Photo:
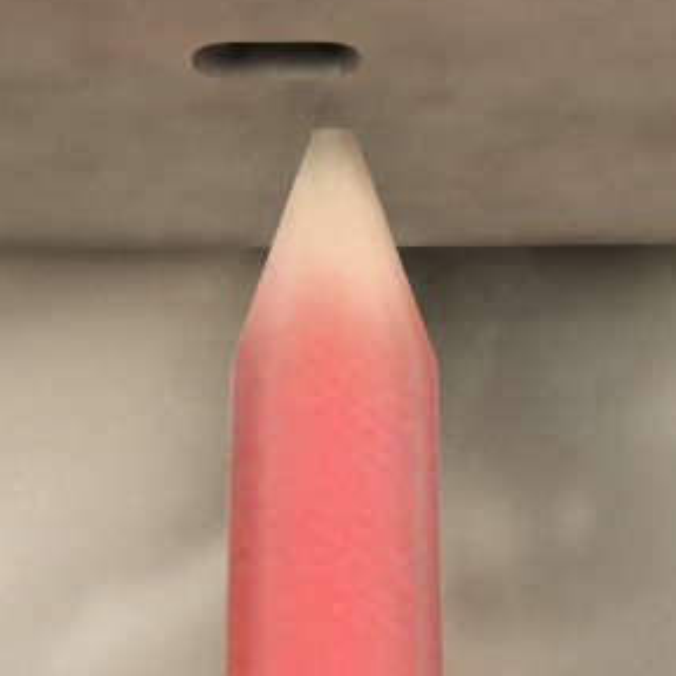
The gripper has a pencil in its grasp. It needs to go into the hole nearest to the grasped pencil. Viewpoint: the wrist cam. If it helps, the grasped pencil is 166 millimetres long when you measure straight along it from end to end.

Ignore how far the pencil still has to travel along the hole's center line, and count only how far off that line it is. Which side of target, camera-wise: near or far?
Far.
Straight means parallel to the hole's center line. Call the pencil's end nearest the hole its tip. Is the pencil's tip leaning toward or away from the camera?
It's leaning toward the camera.
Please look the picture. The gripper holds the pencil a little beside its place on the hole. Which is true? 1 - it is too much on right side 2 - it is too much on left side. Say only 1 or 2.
1
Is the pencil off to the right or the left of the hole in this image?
The right
